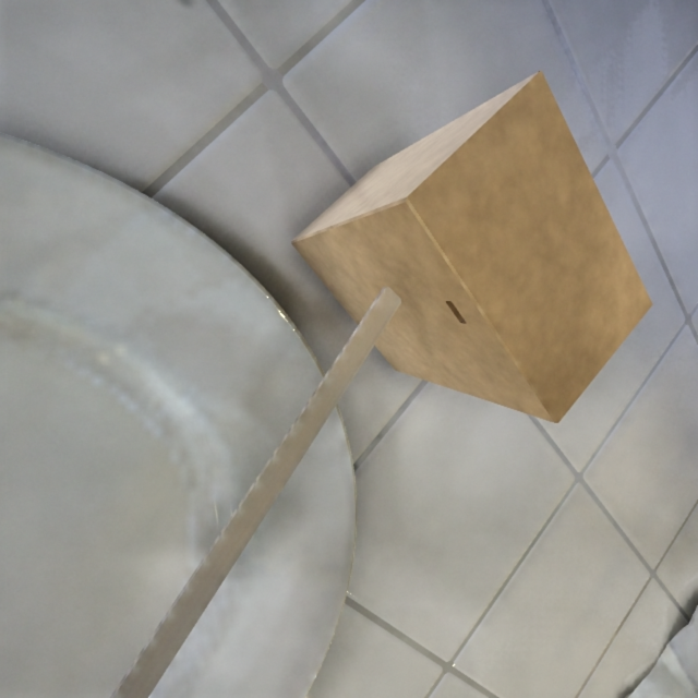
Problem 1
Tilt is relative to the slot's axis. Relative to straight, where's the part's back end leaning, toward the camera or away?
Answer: It's leaning toward the camera.
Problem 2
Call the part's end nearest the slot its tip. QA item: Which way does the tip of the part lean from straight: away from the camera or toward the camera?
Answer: The tip leans 5° away from the camera.
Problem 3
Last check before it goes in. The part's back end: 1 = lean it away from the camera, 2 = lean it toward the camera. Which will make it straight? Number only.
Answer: 1
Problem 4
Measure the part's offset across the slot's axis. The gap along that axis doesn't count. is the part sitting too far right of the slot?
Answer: no
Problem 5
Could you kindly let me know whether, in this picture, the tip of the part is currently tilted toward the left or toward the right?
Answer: The tip is tilted toward the left.
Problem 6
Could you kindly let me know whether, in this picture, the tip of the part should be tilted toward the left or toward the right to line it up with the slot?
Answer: The tip should be tilted toward the right.
